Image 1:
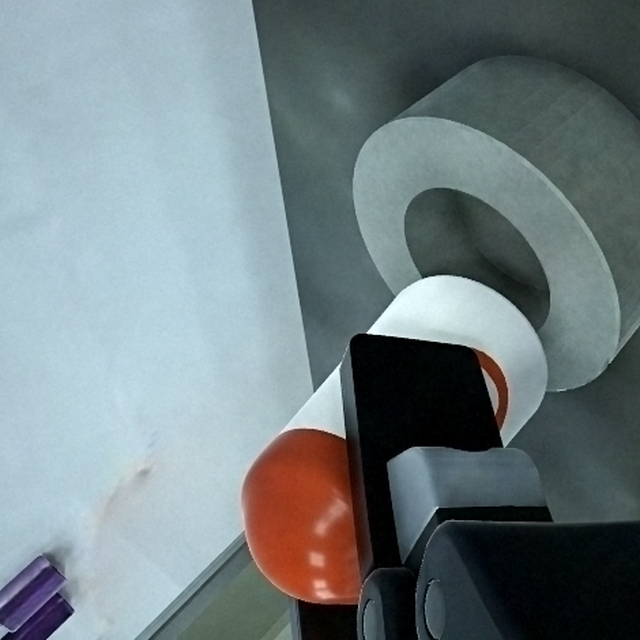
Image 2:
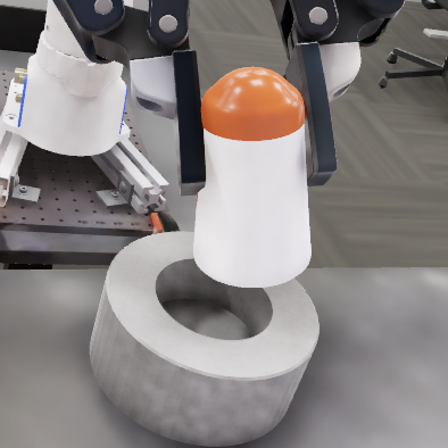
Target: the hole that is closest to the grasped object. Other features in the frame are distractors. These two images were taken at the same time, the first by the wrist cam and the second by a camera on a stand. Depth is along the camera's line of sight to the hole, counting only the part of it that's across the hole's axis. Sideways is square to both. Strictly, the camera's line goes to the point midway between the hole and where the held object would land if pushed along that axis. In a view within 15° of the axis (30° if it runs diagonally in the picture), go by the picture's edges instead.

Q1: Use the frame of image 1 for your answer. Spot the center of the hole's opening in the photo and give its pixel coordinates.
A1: (473, 266)
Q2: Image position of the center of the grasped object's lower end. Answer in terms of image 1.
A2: (468, 350)
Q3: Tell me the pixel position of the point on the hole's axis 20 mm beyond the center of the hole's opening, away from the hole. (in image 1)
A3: (410, 326)
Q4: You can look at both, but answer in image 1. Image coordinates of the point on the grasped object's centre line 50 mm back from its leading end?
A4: (323, 523)
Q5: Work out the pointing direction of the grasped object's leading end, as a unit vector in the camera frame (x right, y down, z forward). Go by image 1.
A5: [0.42, -0.43, 0.80]
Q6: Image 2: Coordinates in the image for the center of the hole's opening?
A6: (214, 297)
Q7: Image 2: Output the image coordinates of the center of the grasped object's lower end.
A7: (251, 257)
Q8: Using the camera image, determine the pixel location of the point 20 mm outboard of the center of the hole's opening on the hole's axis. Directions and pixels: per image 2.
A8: (232, 244)
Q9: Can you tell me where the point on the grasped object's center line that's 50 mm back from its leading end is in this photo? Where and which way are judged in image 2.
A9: (252, 105)
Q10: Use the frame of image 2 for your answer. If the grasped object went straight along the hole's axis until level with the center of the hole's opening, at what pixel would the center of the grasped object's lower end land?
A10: (242, 282)
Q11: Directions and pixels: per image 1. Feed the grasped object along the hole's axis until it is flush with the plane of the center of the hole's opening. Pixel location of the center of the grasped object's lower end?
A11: (497, 320)
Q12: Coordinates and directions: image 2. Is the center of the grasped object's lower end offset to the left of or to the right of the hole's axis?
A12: right
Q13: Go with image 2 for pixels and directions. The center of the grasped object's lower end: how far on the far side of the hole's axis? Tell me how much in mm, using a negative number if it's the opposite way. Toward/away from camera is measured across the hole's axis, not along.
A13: 12.1
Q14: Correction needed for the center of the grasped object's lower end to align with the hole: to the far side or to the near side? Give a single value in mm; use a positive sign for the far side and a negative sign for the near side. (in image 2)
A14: -12.1
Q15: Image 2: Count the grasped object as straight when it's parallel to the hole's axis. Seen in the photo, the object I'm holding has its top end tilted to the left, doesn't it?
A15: Yes
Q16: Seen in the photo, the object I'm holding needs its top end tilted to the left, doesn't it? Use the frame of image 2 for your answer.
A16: No
